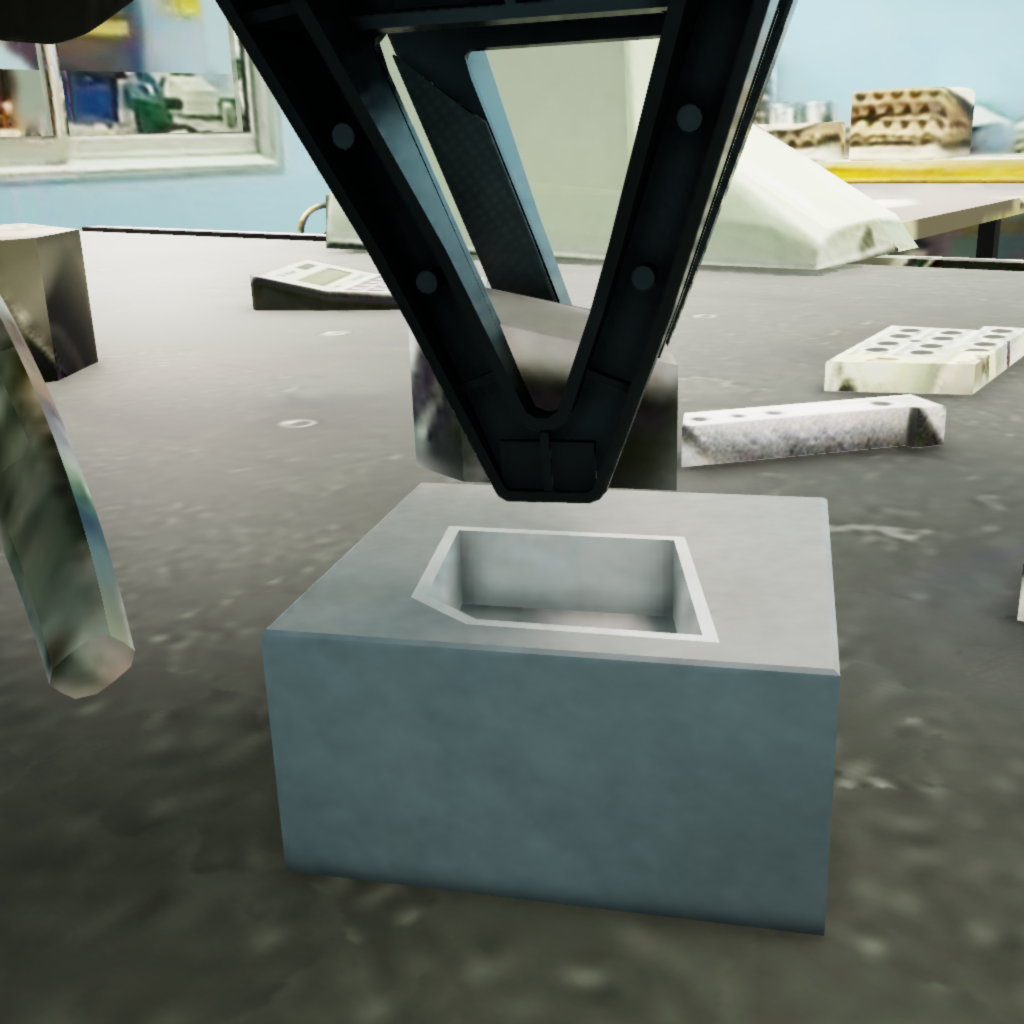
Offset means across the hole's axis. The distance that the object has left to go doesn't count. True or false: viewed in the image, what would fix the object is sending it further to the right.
True
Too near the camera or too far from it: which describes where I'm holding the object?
Too far from it.
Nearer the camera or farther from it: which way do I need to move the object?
Nearer the camera.
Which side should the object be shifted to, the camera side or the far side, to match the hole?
The camera side, 0.8 mm.
